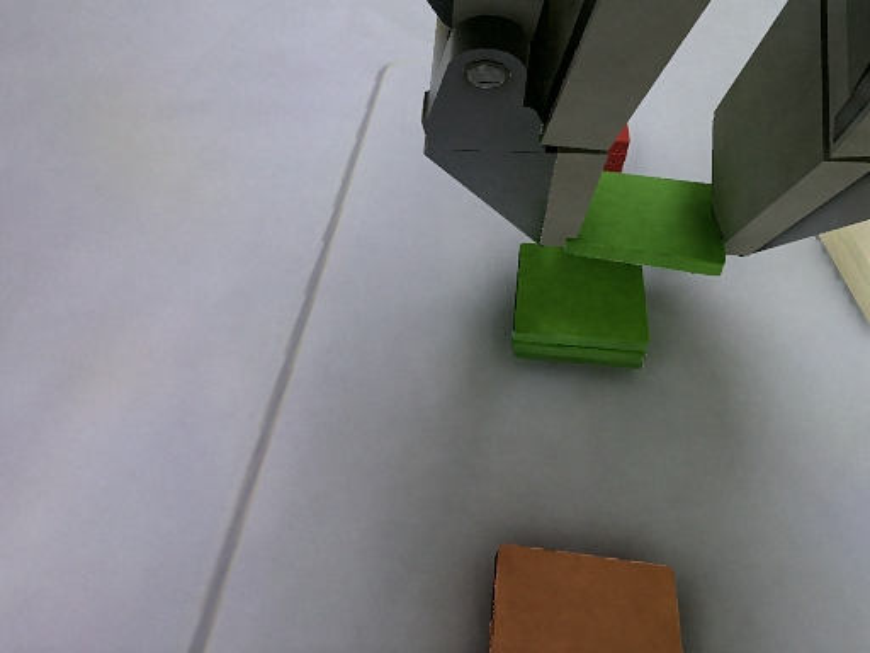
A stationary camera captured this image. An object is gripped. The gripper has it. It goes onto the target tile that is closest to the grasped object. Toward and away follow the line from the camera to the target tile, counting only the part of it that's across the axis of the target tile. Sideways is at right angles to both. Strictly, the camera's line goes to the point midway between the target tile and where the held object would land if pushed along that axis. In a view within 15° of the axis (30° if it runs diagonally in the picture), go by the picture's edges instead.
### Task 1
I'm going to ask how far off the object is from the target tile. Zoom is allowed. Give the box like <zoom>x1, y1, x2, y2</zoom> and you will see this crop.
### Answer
<zoom>400, 0, 870, 470</zoom>
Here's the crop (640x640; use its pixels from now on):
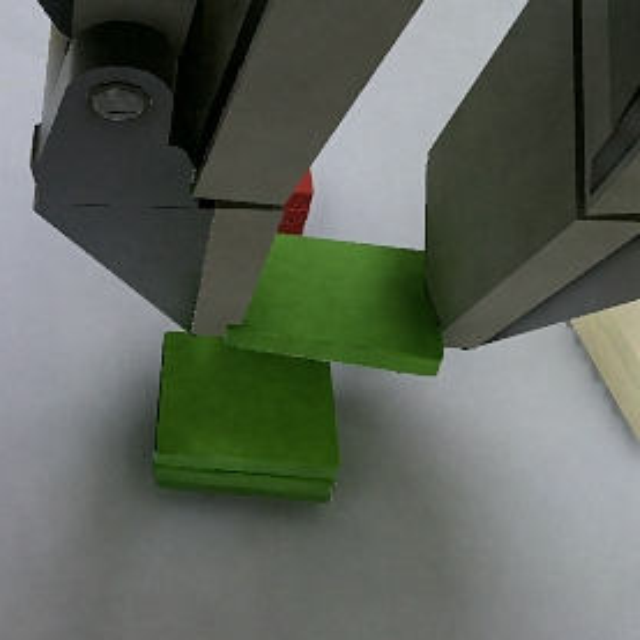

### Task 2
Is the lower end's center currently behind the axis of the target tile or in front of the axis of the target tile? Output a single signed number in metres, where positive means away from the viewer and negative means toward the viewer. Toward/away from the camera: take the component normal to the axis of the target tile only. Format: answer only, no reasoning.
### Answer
+0.0050

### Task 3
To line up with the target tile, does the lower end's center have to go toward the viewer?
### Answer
yes

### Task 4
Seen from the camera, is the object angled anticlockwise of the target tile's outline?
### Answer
No

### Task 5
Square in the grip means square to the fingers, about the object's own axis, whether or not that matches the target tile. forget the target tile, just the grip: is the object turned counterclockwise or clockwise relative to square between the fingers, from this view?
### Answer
clockwise

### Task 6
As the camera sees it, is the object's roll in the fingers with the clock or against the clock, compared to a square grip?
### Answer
with the clock

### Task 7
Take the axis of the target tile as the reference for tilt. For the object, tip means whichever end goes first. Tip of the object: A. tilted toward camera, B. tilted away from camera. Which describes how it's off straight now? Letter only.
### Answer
A

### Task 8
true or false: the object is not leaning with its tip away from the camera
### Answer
true

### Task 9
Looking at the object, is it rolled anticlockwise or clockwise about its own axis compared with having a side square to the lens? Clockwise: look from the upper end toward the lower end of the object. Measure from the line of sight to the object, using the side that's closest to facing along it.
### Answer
anticlockwise

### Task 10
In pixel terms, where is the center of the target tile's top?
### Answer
(245, 392)

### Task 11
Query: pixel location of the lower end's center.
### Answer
(333, 306)

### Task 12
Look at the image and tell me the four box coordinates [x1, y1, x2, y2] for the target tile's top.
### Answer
[152, 328, 343, 468]

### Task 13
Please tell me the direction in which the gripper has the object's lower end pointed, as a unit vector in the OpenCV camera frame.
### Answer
[0.04, 0.72, 0.69]

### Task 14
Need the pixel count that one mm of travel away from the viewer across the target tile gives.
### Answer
4.8

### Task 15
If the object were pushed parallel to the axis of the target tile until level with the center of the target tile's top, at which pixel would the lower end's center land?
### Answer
(311, 382)
